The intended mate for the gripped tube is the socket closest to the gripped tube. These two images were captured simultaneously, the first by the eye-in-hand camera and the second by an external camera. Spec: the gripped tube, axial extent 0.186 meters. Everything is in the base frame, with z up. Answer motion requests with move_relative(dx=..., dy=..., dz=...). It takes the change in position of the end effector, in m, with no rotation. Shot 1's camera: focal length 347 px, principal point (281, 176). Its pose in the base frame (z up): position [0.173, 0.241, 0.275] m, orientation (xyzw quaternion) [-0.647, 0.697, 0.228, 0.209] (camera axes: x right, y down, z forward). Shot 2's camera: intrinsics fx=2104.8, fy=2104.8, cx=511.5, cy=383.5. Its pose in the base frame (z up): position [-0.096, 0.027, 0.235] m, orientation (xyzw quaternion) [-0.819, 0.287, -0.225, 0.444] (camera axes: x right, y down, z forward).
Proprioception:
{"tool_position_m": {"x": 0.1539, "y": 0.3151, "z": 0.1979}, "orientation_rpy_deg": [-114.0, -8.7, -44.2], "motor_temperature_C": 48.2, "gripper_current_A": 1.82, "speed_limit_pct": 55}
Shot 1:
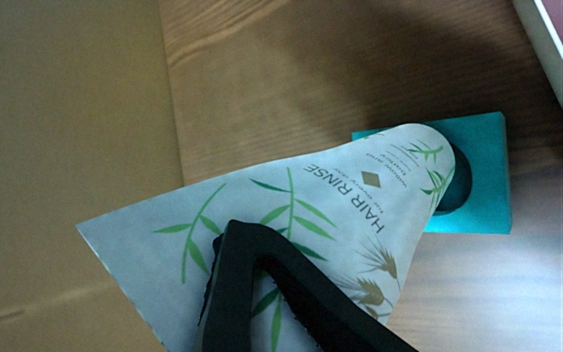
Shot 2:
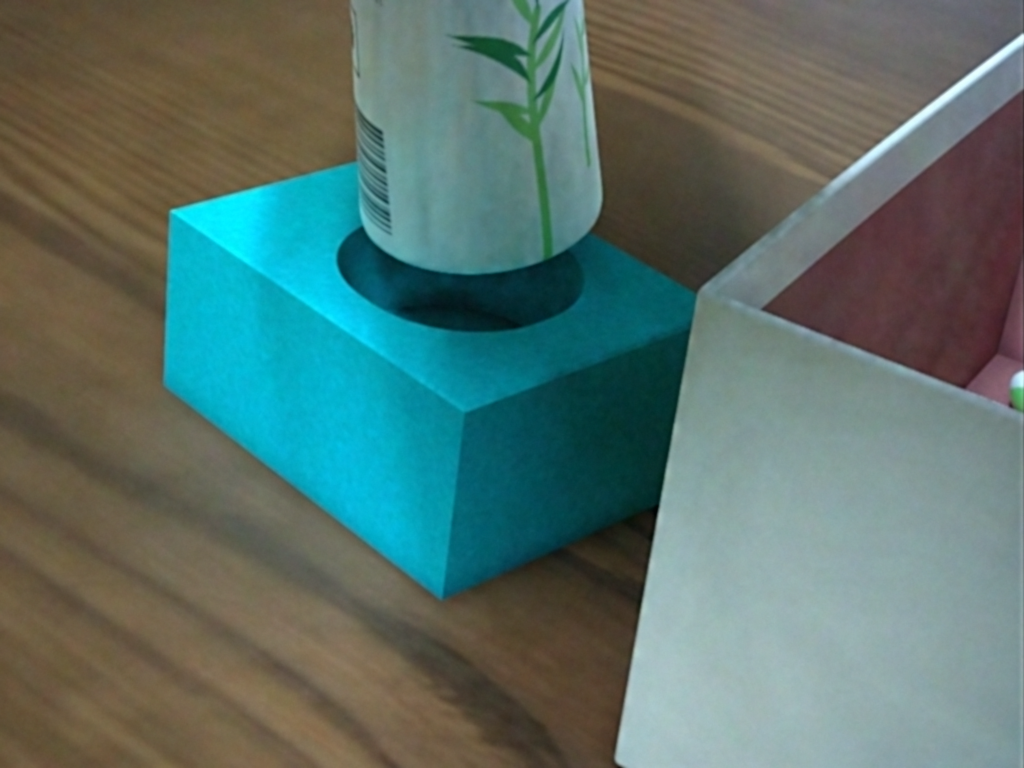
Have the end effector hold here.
move_relative(dx=0.0000, dy=0.0000, dz=0.0000)
